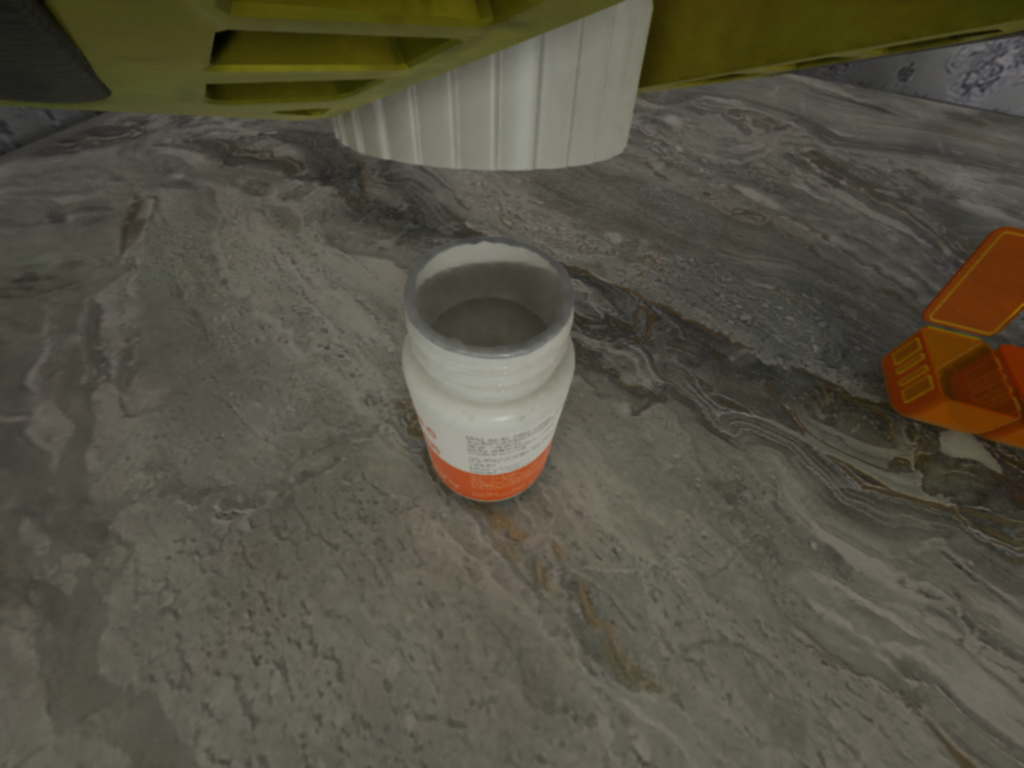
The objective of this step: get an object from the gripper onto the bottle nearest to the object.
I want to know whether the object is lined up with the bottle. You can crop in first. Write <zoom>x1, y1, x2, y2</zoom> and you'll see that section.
<zoom>250, 20, 740, 510</zoom>
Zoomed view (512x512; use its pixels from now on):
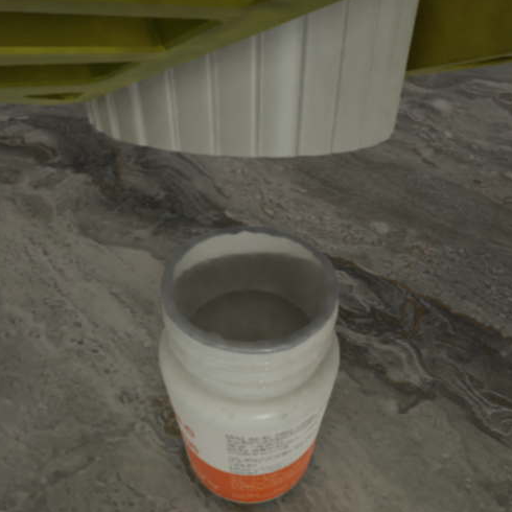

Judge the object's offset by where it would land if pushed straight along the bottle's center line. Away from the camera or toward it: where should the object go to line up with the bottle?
Toward it

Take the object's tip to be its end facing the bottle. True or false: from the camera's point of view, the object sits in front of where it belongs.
False

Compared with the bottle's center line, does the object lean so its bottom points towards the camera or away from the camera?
towards

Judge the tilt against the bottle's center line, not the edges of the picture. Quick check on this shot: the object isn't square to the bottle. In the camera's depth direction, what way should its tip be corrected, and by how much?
Away from the camera, 14.0°

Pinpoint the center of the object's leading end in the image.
x=244, y=118

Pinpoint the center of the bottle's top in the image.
x=250, y=280

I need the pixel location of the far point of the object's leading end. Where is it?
x=245, y=95

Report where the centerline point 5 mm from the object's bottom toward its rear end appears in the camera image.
x=244, y=74

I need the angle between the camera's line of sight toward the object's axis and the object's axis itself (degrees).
80.4 deg

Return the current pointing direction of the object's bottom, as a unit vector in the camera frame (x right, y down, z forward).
[-0.04, 0.74, 0.67]

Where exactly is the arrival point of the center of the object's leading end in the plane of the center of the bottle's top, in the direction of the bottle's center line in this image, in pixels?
x=246, y=274

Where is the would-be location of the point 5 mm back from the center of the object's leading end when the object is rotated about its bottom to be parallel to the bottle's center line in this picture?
x=244, y=76
